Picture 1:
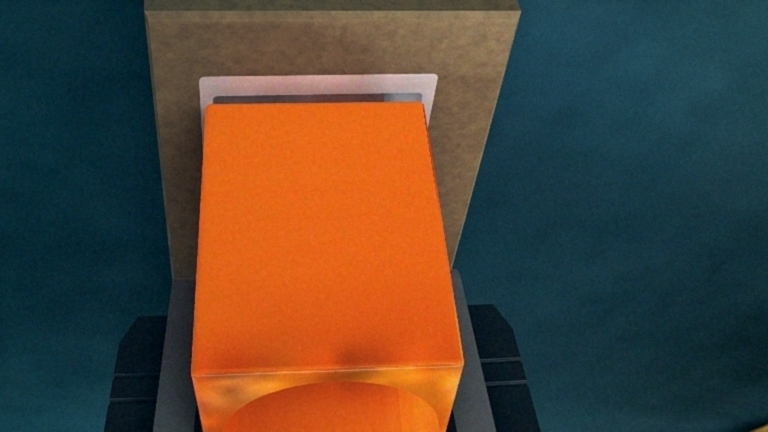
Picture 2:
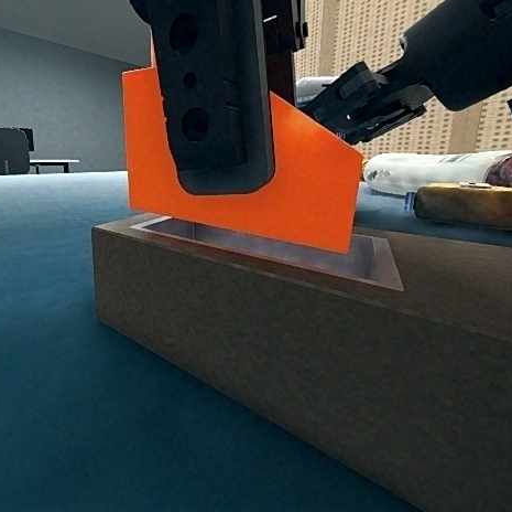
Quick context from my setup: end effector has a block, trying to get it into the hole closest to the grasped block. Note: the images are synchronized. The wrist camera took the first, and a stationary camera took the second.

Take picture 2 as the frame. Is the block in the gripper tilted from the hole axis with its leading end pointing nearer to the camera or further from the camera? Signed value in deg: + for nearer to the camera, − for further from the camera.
-4
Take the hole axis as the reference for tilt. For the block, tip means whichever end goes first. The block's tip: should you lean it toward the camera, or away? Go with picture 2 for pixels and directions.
toward
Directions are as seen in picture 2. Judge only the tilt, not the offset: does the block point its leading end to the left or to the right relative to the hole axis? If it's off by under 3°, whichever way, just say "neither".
neither
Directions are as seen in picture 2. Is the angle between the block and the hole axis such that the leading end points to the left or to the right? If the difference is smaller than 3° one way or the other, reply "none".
none
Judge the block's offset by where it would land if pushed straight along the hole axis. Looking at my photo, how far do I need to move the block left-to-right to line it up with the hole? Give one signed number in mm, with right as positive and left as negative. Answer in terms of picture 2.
+5 mm
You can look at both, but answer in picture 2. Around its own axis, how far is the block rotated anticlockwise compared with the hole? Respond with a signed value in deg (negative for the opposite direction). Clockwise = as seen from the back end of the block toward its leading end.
3
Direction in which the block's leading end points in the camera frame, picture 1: [-0.08, -0.78, 0.62]
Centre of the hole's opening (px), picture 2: [249, 232]
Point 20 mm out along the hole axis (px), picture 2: [252, 166]
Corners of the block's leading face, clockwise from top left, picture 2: [128, 208], [179, 192], [346, 216], [347, 255]
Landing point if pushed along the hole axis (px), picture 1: [311, 212]
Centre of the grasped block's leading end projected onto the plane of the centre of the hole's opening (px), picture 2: [233, 229]
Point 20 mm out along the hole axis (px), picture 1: [322, 332]
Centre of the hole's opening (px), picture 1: [309, 233]
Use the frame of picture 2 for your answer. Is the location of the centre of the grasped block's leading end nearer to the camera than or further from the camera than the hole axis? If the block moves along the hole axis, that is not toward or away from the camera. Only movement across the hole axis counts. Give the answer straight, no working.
Further
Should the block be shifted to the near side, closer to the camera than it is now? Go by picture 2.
Yes
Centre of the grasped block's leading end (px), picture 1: [314, 238]
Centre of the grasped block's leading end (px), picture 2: [233, 212]
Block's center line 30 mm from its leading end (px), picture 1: [322, 408]
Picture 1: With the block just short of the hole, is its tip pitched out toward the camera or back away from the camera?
Out toward the camera
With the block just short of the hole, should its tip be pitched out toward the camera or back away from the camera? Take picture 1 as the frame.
Back away from the camera
